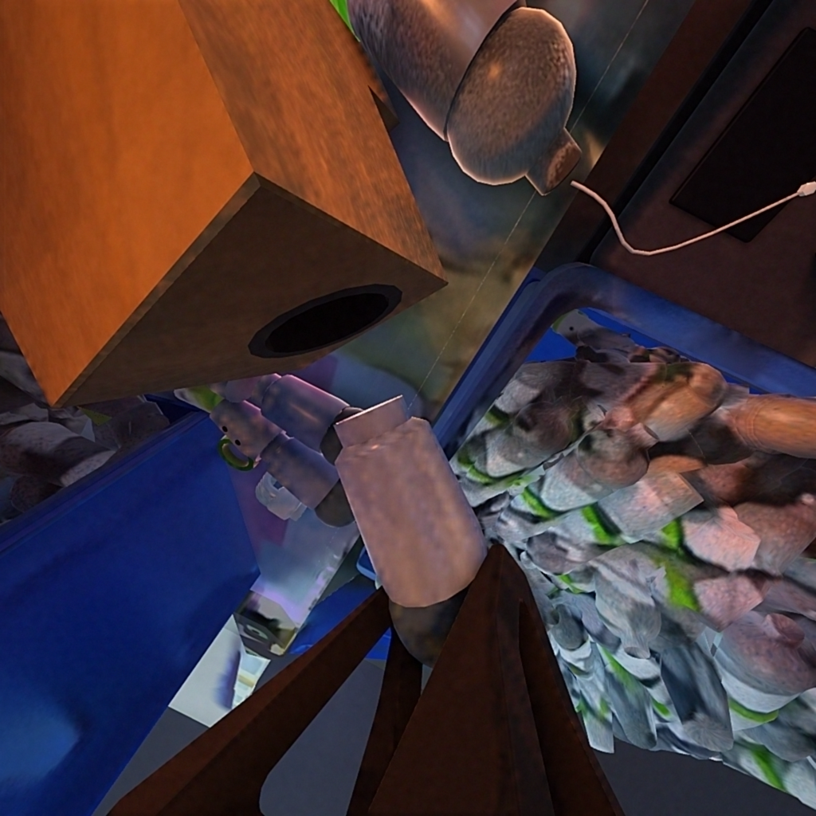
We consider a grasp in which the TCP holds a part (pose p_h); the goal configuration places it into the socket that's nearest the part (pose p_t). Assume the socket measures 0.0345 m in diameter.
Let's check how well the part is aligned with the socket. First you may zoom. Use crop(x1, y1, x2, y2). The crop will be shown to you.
crop(120, 220, 560, 660)
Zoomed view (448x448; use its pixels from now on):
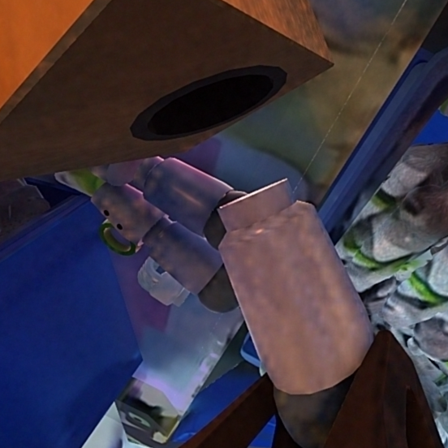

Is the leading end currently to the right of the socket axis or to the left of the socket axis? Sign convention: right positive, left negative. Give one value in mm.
0.2

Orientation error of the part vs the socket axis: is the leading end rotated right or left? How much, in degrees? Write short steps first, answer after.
Leading end at (252, 193)
50 mm back along its center line: (319, 345)
If it were straight, that would be at (319, 345)
The difference has a component of 0.7 px left
At about 3.35 px/mm, that's 0.7 / 3.35 = 0.2 mm
Its tail end leans asin(0.2 / 50) = 0° that way
=> 0°

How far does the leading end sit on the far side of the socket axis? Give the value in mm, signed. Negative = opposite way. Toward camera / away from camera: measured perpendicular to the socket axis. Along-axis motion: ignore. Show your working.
Leading end at (252, 193), socket at (214, 108)
Gap along the axis ≈ 24.8 mm
Pushed straight in, it lands at (217, 114)
Its miss has a component of 6.8 px to the far side
Scale that way ≈ 1.03 px/mm
Offset = 6.8 / 1.03 = 6.6 mm
=> 6.6

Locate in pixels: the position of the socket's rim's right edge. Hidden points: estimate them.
(274, 84)

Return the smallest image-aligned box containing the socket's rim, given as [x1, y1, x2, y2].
[147, 74, 273, 135]

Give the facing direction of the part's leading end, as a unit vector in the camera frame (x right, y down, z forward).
[-0.39, -0.92, -0.07]
